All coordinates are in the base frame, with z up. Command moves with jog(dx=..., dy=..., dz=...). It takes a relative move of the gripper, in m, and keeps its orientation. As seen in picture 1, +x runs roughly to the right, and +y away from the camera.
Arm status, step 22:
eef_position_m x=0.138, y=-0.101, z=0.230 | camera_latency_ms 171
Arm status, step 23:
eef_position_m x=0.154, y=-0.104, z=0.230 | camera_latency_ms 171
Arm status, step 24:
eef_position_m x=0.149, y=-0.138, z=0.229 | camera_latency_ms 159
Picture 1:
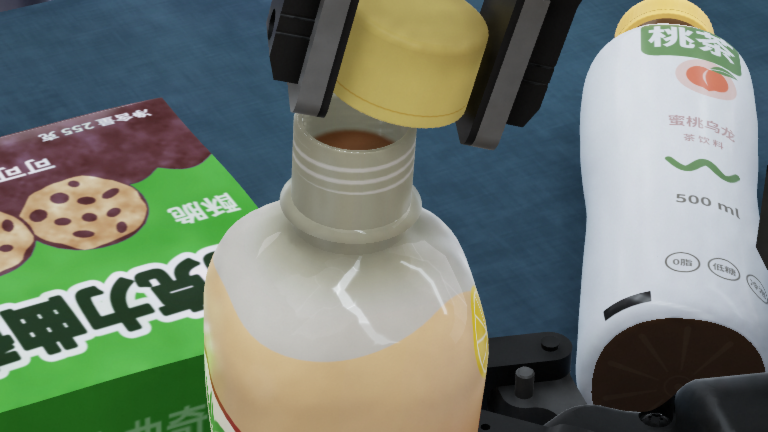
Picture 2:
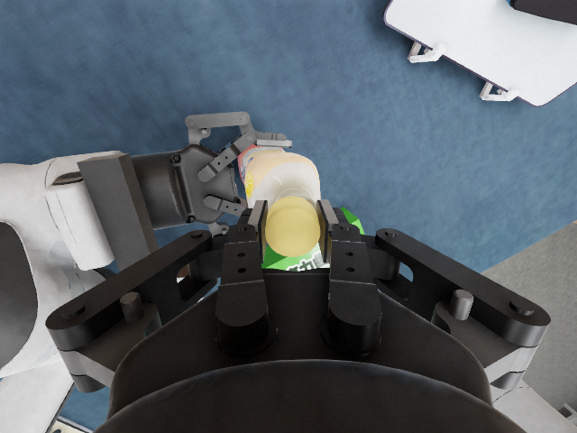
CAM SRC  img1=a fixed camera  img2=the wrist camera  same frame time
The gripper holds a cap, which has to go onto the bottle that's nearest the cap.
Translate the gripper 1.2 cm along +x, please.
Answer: jog(dx=0.012, dy=0.000, dz=0.000)
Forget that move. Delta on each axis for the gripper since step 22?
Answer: x=0.011, y=-0.037, z=-0.001
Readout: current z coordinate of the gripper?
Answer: 0.229 m
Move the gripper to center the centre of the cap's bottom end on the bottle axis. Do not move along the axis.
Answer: jog(dx=-0.008, dy=0.000, dz=0.000)
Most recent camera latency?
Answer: 159 ms
